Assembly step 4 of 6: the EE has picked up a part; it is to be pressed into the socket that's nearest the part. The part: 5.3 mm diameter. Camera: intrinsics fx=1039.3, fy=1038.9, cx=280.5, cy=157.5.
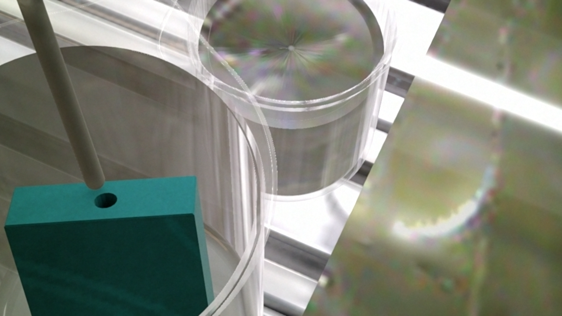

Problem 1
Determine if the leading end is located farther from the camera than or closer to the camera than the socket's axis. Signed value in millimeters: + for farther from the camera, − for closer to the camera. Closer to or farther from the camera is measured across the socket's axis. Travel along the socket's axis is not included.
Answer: +5

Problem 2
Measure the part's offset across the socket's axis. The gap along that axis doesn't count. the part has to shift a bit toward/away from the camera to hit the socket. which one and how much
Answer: toward, 5 mm

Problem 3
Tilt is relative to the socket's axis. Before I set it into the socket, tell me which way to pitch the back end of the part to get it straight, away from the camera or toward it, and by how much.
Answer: Away from the camera by 12.1°

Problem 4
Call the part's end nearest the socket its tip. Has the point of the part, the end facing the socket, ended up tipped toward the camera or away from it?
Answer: Away from it

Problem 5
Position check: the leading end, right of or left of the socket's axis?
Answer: Left

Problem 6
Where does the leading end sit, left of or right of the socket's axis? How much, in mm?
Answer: 1 mm left

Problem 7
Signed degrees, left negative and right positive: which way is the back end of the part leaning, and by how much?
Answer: -4.4°

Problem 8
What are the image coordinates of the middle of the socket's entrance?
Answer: (105, 200)

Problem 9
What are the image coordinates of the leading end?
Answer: (96, 185)

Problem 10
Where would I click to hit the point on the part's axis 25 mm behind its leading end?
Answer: (75, 126)

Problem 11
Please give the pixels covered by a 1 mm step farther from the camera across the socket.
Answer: 2.4

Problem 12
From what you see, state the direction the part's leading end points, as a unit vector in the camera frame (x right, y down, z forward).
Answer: [0.08, 0.62, 0.78]

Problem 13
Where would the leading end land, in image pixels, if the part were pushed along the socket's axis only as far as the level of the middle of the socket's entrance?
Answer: (97, 189)

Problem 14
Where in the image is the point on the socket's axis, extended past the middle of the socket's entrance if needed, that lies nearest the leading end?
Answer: (104, 196)
